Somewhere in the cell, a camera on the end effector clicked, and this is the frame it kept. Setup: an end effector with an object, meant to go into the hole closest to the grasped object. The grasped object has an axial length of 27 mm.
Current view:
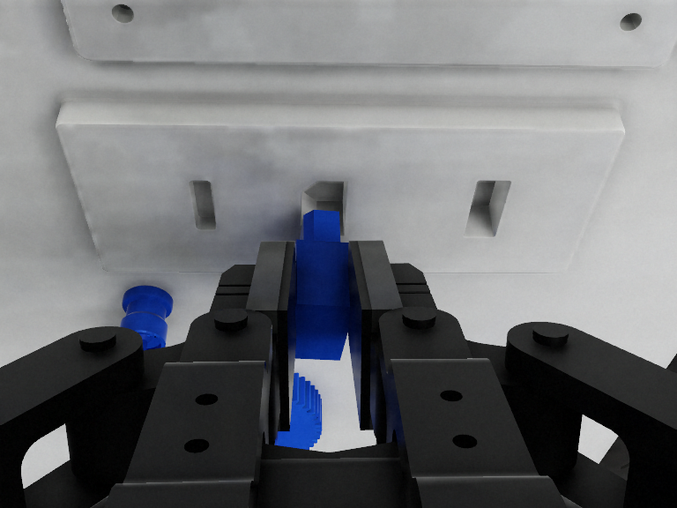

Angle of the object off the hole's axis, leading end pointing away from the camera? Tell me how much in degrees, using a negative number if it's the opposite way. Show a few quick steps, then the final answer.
If it were straight, the object would be seen about 50° from end-on
It's seen about 51° from end-on
Its rear end leans 51 - 50 = 1° away from the camera, so its leading end points toward the camera
Final answer: -1

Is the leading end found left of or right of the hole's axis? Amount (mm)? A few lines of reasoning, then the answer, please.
Leading end at (317, 233), hole at (323, 209)
Gap along the axis ≈ 4.0 mm
Pushed straight in, it lands at (317, 220)
Its miss has a component of 6.5 px left
Scale that way ≈ 4.37 px/mm
Offset = 6.5 / 4.37 = 1.5 mm
Final answer: Left, 1.5 mm

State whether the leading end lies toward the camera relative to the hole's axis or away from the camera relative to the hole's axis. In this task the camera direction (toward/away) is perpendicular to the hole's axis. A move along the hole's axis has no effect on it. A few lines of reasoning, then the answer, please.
Leading end at (317, 233), hole at (323, 209)
Gap along the axis ≈ 4.0 mm
Pushed straight in, it lands at (317, 220)
Its miss has a component of 10.6 px away from the camera
Scale that way ≈ 2.86 px/mm
Offset = 10.6 / 2.86 = 3.7 mm
Final answer: Away
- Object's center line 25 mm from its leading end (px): (319, 326)
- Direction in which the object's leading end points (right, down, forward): [-0.03, -0.79, 0.61]
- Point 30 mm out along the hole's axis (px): (324, 320)
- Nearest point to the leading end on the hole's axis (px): (323, 223)
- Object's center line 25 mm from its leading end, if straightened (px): (317, 326)
